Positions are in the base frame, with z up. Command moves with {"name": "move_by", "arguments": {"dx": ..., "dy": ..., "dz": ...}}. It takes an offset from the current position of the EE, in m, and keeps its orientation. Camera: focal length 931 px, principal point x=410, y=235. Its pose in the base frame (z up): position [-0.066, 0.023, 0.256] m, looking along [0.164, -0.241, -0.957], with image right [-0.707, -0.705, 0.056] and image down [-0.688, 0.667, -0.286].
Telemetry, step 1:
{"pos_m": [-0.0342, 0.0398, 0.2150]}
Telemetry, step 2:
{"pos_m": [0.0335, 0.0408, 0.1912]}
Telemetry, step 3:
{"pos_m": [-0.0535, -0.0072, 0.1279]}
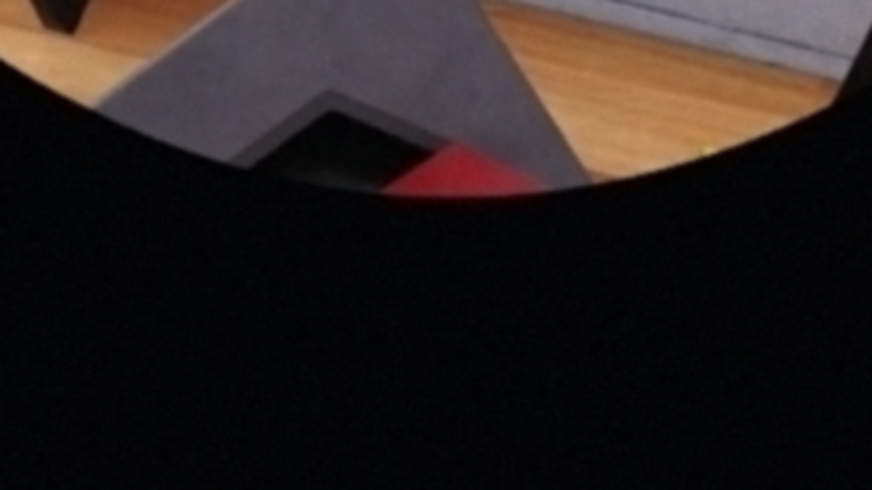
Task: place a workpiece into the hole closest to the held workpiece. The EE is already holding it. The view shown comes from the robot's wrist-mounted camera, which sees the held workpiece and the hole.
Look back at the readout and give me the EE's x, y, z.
[-0.0535, -0.0072, 0.1279]
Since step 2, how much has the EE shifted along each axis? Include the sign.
[-0.0870, -0.0480, -0.0633]
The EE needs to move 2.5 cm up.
{"name": "move_by", "arguments": {"dx": 0.0000, "dy": 0.0000, "dz": 0.0250}}
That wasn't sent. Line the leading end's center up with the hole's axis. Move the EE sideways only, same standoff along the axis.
{"name": "move_by", "arguments": {"dx": 0.0125, "dy": 0.0131, "dz": 0.0018}}
